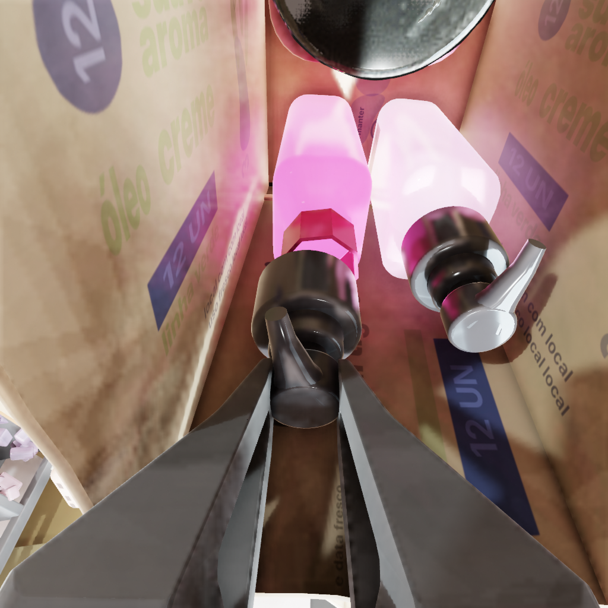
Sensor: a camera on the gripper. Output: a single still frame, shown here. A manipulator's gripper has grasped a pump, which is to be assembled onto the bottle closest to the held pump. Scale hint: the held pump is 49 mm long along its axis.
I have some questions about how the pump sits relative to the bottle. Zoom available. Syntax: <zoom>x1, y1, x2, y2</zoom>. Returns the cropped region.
<zoom>170, 160, 450, 440</zoom>
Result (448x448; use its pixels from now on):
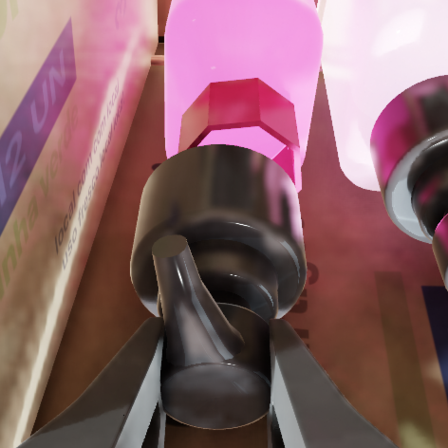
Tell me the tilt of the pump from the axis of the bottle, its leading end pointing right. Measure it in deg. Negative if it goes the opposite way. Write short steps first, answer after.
Leading end at (219, 210)
30 mm back along its center line: (217, 311)
If it were straight, that would be at (216, 311)
The difference has a component of 0.7 px right
At about 5.31 px/mm, that's 0.7 / 5.31 = 0.1 mm
Its back end leans asin(0.1 / 30) = 0° that way
Answer: 0
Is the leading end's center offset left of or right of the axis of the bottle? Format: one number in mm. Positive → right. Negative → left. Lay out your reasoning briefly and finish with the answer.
Leading end at (219, 210), bottle at (240, 174)
Gap along the axis ≈ 8.6 mm
Pushed straight on, it lands at (220, 186)
Its miss has a component of 19.7 px left
Scale that way ≈ 4.32 px/mm
Offset = 19.7 / 4.32 = 4.6 mm
Answer: -4.6
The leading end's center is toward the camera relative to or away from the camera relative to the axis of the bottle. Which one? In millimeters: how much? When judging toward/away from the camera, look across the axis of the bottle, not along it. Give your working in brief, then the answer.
Leading end at (219, 210), bottle at (240, 174)
Gap along the axis ≈ 8.6 mm
Pushed straight on, it lands at (220, 186)
Its miss has a component of 12.2 px away from the camera
Scale that way ≈ 3.47 px/mm
Offset = 12.2 / 3.47 = 3.5 mm
Answer: 3.5 mm away
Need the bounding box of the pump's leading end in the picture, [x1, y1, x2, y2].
[141, 144, 298, 266]
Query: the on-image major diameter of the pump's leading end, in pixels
157
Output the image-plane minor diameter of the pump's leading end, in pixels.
122
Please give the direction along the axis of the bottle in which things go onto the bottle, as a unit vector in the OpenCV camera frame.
[0.02, -0.66, 0.75]
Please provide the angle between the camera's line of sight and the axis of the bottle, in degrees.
36
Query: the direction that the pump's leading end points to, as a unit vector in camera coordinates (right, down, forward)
[0.02, -0.66, 0.75]
